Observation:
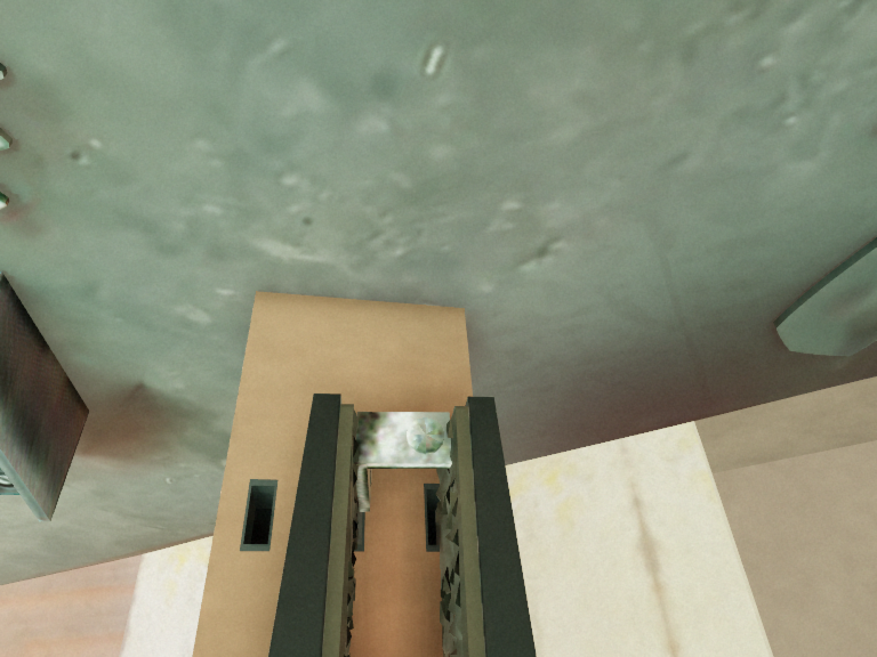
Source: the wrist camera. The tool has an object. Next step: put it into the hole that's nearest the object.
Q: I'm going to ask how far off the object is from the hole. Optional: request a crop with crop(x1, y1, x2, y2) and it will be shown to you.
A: crop(260, 410, 470, 620)
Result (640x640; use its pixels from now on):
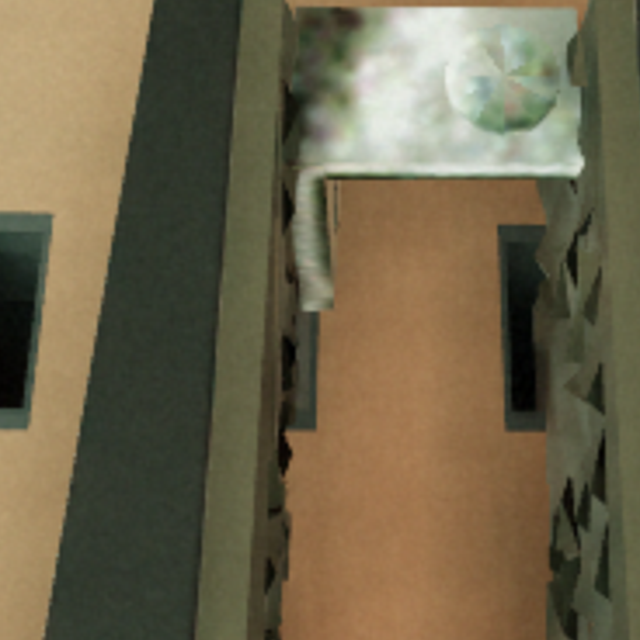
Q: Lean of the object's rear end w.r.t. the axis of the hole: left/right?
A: left
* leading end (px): (322, 245)
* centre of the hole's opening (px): (277, 320)
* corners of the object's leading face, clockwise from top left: (310, 176), (340, 176), (335, 318), (302, 318)
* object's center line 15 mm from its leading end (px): (313, 142)
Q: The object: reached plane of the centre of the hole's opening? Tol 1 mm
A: no
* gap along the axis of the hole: 14.3 mm
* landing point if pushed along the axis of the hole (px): (302, 323)
